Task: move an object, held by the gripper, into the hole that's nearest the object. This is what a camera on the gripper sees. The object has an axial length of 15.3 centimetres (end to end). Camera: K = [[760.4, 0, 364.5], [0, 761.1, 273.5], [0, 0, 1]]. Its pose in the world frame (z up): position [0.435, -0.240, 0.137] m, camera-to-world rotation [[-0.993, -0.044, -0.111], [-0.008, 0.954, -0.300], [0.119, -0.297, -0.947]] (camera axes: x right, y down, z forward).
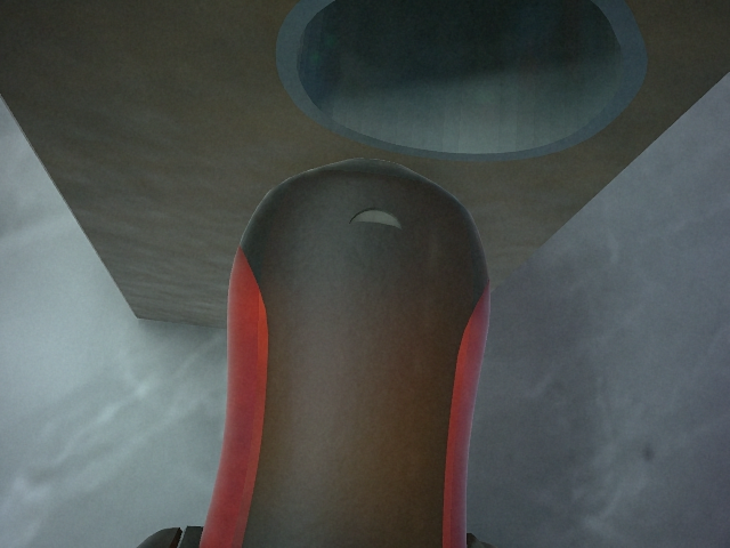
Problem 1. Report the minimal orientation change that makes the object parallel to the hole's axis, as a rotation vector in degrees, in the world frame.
[6, -1, 0]
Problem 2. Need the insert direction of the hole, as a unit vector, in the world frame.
[-0.09, -1.00, 0.00]
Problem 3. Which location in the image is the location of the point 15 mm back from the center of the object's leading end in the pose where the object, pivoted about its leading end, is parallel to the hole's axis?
[353, 359]
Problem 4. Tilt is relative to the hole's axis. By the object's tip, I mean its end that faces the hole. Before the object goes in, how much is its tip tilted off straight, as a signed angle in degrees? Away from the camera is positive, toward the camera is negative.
-6°
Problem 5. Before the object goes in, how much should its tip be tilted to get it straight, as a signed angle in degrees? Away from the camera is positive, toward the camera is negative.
+6°
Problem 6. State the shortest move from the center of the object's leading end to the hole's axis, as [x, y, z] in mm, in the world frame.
[-4.5, 0.4, 9.3]
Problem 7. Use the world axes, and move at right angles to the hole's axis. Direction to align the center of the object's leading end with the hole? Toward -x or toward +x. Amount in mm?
4.5 mm -x
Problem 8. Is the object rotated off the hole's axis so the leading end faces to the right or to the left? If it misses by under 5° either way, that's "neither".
neither
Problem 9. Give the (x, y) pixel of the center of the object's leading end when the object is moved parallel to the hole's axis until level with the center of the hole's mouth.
[377, 132]
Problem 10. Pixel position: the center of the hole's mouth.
[456, 79]
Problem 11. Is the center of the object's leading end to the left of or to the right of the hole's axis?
Left
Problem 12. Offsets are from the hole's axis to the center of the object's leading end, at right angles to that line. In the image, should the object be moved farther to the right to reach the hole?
Yes
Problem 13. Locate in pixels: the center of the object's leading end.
[372, 176]
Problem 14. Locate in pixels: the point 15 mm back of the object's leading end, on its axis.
[352, 362]
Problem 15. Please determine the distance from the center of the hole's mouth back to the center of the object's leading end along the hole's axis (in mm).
4.0
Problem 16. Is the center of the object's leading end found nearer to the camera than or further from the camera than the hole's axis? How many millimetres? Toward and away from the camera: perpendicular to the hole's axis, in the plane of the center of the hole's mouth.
8.6 mm further
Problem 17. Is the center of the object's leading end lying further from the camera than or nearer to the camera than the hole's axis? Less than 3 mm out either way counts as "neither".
Further
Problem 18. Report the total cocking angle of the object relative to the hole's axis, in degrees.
6
